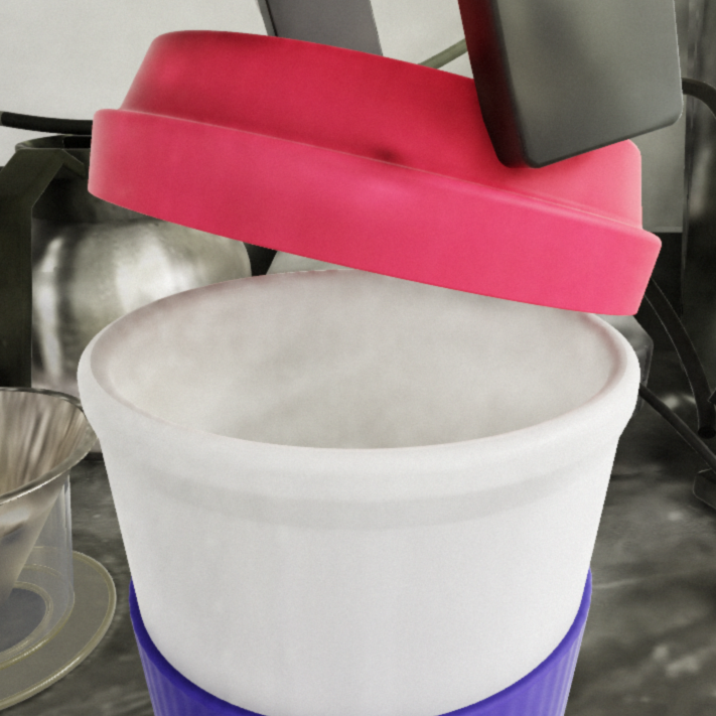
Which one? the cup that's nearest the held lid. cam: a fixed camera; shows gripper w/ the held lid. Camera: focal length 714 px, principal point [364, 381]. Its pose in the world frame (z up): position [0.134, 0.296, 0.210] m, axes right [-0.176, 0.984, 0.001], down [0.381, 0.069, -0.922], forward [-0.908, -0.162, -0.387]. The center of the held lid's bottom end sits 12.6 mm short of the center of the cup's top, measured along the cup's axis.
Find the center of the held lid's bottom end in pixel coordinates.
[367, 246]

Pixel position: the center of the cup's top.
[359, 330]

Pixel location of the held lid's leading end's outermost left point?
[105, 188]

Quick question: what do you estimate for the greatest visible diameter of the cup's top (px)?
559

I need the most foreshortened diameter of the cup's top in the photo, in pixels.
194

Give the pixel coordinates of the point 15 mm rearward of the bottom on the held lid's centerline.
[386, 157]

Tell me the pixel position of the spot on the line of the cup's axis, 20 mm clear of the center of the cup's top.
[358, 210]

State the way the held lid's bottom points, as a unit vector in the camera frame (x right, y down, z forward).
[-0.22, 0.95, 0.24]

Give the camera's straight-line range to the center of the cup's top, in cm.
12.1 cm

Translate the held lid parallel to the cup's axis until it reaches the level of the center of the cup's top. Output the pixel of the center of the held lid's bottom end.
[367, 317]

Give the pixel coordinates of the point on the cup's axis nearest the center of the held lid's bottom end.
[359, 256]

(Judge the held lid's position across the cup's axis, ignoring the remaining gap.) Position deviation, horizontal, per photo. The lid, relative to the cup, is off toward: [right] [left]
Right

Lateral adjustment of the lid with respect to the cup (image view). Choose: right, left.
Left

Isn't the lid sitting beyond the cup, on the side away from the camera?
Yes

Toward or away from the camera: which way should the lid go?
Toward the camera

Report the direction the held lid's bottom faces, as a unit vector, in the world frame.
[0.18, -0.19, -0.97]

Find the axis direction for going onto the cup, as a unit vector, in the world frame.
[0.00, 0.00, -1.00]

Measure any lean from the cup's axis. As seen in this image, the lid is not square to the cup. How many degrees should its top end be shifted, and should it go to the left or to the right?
12 degrees, to the left

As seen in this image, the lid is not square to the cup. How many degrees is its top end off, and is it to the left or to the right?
12 degrees, to the right

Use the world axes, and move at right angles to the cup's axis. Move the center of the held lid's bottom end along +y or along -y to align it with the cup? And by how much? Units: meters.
0.000 m

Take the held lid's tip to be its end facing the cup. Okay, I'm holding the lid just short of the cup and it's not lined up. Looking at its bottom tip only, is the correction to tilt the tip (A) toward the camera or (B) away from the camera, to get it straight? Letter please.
B

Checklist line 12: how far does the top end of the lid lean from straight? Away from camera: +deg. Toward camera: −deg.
9°

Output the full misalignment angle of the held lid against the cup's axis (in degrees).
15
